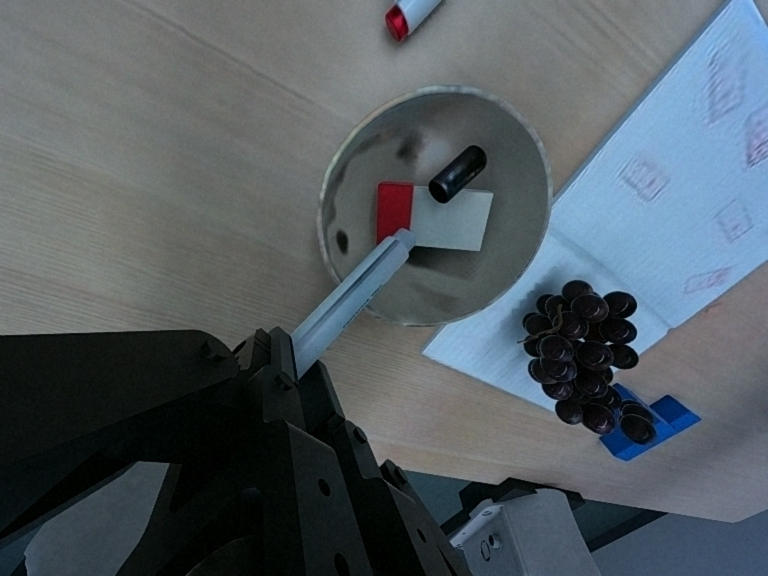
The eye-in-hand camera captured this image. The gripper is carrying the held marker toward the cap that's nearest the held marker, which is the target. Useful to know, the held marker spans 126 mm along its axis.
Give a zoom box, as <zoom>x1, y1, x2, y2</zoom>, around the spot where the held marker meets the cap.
<zoom>320, 130, 480, 290</zoom>
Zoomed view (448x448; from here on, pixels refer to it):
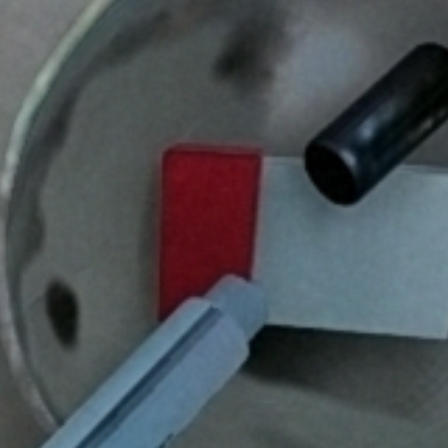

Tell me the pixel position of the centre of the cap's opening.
(329, 176)

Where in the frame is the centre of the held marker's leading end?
(260, 282)

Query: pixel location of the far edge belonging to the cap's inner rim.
(317, 188)

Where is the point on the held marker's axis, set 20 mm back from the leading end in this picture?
(193, 354)

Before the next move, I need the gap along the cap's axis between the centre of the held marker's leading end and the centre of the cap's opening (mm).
25 mm

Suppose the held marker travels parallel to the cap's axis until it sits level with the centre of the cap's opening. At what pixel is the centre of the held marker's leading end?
(354, 196)

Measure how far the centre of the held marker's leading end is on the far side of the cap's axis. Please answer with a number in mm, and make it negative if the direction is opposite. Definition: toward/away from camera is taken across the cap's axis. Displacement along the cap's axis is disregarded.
-2

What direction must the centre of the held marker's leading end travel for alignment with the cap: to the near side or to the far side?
far side

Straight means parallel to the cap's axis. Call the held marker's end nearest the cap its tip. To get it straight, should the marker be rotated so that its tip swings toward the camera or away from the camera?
Toward the camera

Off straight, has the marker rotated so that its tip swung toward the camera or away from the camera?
Away from the camera
